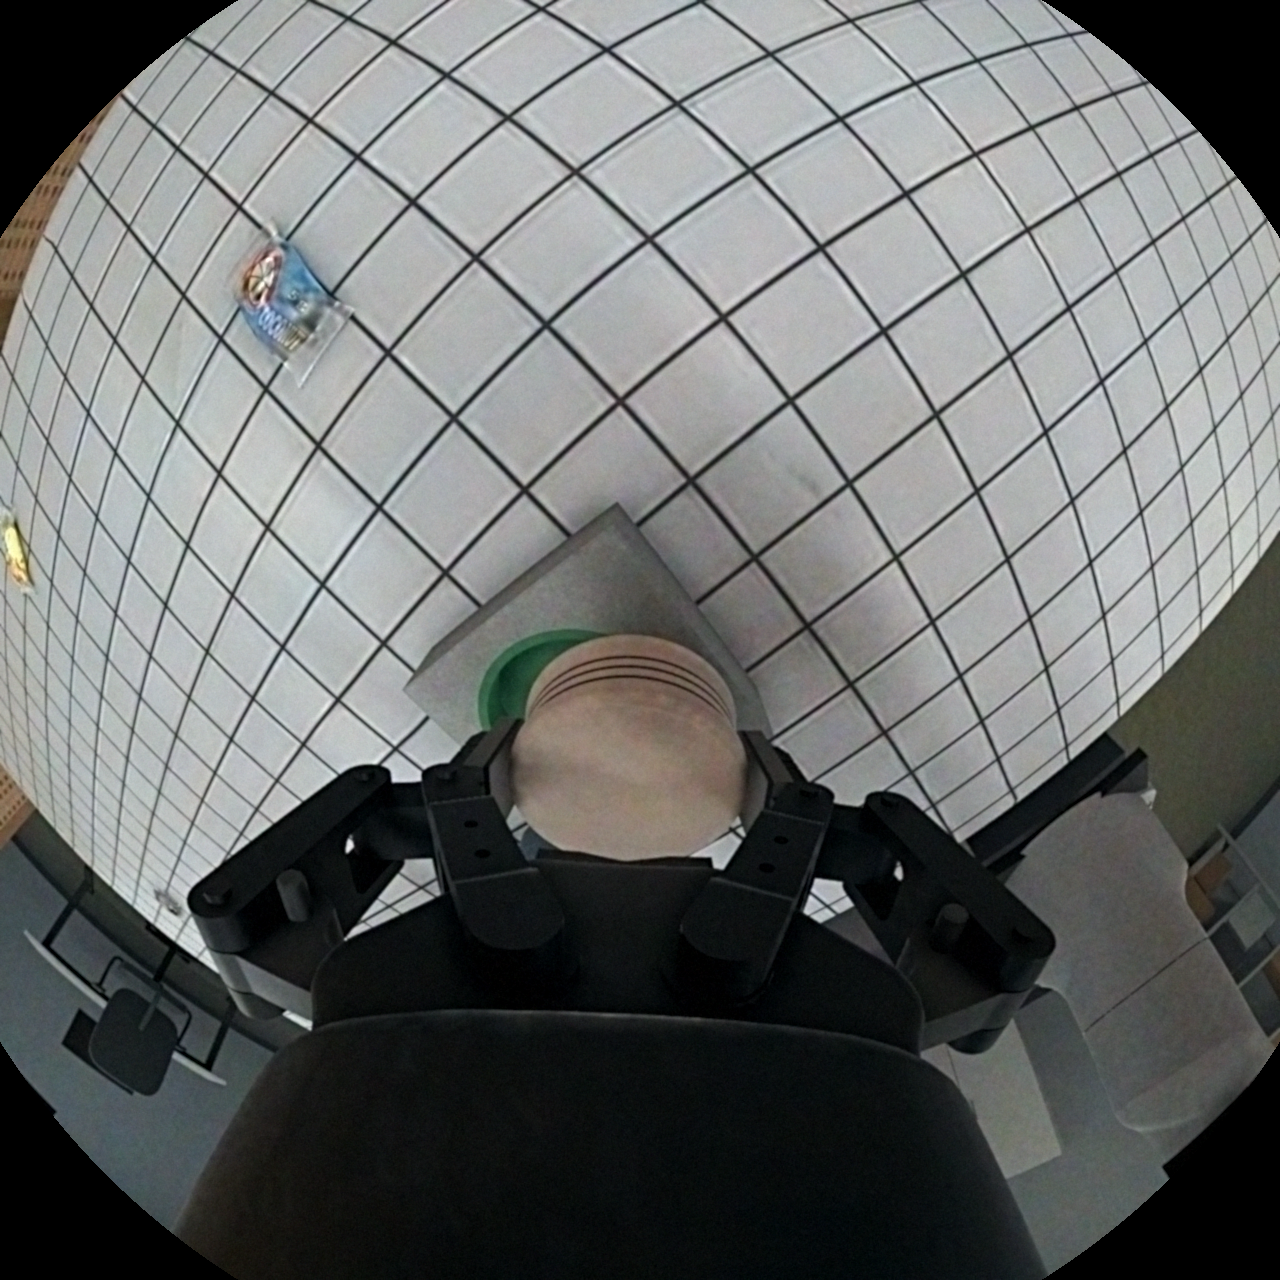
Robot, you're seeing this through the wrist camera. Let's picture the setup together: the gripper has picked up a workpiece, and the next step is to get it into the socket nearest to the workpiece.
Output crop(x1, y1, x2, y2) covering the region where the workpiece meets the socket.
crop(370, 430, 880, 940)
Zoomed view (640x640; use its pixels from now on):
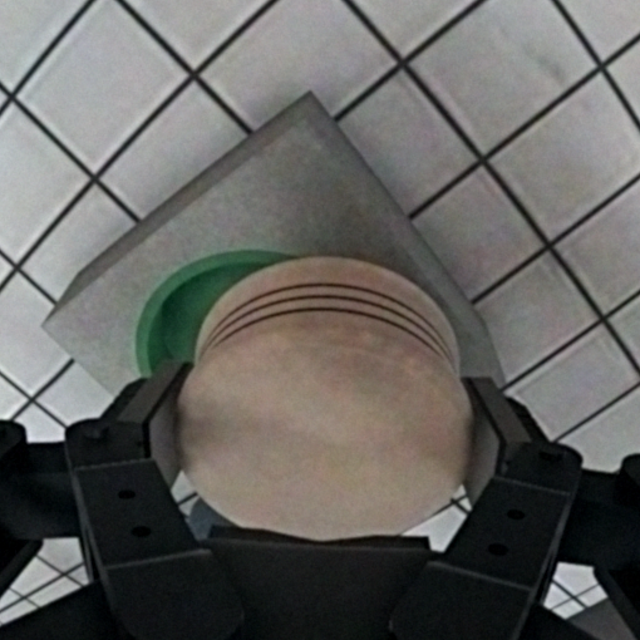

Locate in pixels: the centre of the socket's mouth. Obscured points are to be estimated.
(259, 364)

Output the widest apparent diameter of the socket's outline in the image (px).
229 px

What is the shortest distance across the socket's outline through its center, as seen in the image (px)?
184 px

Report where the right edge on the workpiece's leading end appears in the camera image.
(455, 384)

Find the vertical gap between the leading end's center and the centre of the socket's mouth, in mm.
23 mm

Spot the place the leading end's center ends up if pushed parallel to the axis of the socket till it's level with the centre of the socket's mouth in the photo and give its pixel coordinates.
(328, 321)

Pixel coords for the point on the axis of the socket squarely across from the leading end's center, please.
(250, 416)

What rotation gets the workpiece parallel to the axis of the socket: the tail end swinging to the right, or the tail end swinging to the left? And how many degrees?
Right, 1°

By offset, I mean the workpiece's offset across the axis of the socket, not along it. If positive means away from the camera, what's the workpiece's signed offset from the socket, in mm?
-17 mm

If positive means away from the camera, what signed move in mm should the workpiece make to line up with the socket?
+17 mm

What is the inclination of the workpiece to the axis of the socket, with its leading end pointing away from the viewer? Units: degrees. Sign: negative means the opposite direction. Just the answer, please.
-2

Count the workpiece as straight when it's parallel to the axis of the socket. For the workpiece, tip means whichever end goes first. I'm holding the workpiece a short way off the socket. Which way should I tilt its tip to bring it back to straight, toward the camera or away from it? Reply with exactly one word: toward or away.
away
